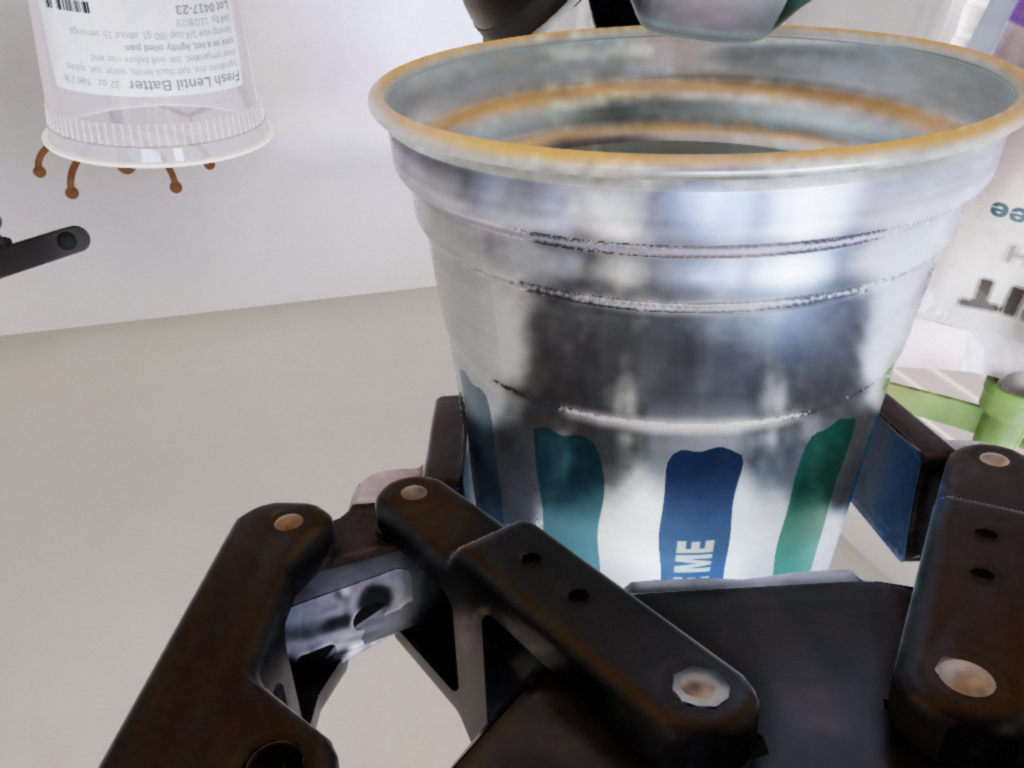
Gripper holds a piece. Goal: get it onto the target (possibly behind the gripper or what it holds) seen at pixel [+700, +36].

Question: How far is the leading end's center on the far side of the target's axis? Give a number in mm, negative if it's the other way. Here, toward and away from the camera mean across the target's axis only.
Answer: 6.3

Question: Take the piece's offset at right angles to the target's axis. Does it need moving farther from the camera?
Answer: No.

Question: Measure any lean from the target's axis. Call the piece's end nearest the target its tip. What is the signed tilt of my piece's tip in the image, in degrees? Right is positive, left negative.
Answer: -6°

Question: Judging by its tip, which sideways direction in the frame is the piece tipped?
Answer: Left

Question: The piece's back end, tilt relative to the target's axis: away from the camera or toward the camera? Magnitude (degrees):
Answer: 0 degrees

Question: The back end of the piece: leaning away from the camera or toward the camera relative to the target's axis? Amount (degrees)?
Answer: 0 degrees
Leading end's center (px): (680, 67)
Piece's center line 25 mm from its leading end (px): (669, 222)
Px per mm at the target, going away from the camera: 1.2
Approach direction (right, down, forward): [0.07, -0.83, -0.56]
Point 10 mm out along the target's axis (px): (686, 108)
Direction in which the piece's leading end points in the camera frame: [-0.04, -0.84, -0.53]
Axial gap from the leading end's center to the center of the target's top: 5.5 mm
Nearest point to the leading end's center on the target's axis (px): (692, 77)
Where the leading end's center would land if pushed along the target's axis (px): (687, 28)
